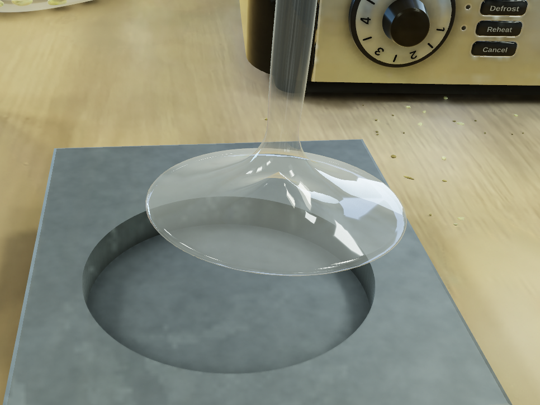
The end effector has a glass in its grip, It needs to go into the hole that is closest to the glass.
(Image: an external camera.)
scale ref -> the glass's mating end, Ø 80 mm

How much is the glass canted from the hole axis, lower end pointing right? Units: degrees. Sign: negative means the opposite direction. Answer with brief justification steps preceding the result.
Lower end at (275, 206)
50 mm back along its center line: (290, 45)
If it were straight, that would be at (285, 48)
The difference has a component of 5.3 px right
At about 3.66 px/mm, that's 5.3 / 3.66 = 1.4 mm
Its tail end leans asin(1.4 / 50) = 2° that way, so its lower end points left
So: -2

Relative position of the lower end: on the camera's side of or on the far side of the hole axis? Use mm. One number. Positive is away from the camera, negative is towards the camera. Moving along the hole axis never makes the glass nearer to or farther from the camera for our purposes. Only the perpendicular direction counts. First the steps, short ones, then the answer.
Lower end at (275, 206), hole at (229, 270)
Gap along the axis ≈ 6.5 mm
Pushed straight in, it lands at (274, 223)
Its miss has a component of 48.4 px away from the camera
Scale that way ≈ 1.89 px/mm
Offset = 48.4 / 1.89 = 25.6 mm
So: 25.6
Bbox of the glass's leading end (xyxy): [145, 153, 405, 277]
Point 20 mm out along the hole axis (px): (230, 211)
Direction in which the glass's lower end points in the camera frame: [-0.06, 0.86, 0.51]
